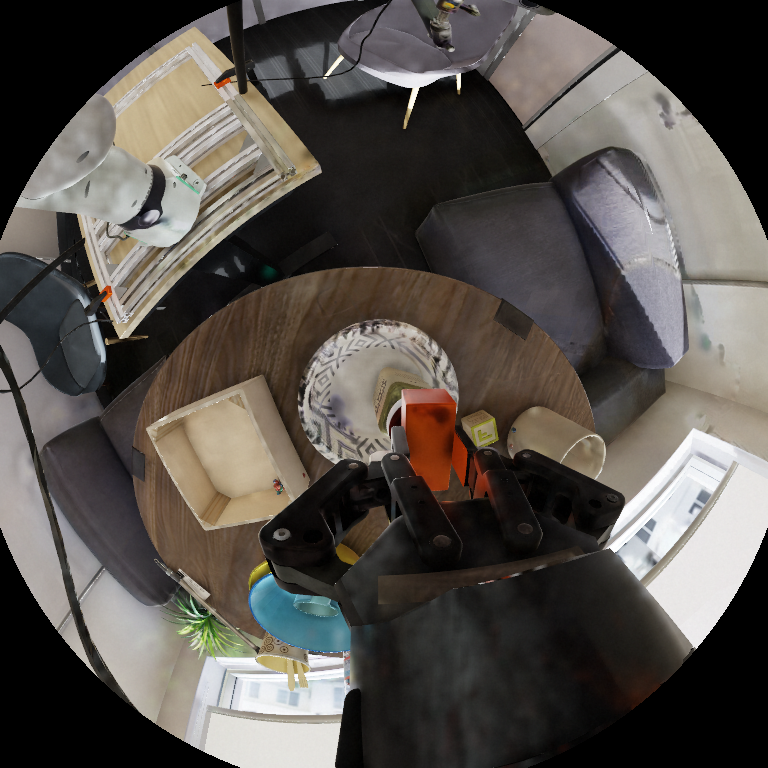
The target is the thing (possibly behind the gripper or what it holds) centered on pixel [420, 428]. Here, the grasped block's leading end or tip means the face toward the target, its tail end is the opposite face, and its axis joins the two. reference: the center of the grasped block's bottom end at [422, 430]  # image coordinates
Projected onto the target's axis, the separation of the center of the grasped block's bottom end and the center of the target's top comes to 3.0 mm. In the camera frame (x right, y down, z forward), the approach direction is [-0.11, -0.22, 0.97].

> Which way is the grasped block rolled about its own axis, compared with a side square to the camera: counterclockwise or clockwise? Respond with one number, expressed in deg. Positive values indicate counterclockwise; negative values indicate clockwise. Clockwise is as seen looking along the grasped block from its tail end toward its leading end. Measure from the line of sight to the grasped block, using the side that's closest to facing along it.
-19
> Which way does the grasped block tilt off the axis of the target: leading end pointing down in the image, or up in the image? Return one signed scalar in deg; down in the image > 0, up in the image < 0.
-3
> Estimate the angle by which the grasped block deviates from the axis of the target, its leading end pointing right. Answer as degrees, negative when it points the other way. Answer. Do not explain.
5
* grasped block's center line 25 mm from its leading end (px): [428, 448]
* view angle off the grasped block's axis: 27°
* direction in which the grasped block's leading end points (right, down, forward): [-0.02, -0.27, 0.96]
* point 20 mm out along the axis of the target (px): [427, 440]
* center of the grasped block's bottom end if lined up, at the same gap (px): [421, 430]
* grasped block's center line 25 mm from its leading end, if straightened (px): [431, 446]
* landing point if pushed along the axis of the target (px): [421, 428]
